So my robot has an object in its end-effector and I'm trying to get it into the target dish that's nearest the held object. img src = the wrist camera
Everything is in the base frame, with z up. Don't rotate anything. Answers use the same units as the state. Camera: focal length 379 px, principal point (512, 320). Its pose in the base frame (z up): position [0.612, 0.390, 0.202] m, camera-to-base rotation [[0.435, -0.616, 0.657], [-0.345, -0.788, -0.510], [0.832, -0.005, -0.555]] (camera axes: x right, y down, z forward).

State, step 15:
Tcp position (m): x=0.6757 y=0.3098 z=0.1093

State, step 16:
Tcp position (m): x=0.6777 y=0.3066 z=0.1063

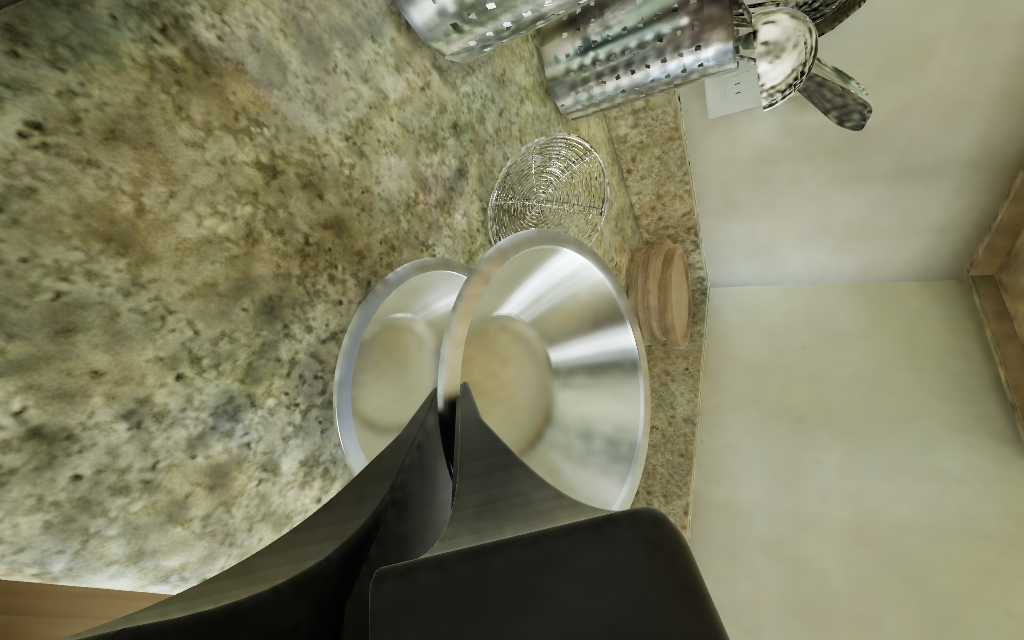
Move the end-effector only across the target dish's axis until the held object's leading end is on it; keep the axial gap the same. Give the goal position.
x=0.6788 y=0.3069 z=0.1063
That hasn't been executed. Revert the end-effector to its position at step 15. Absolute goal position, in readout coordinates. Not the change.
x=0.6757 y=0.3098 z=0.1093
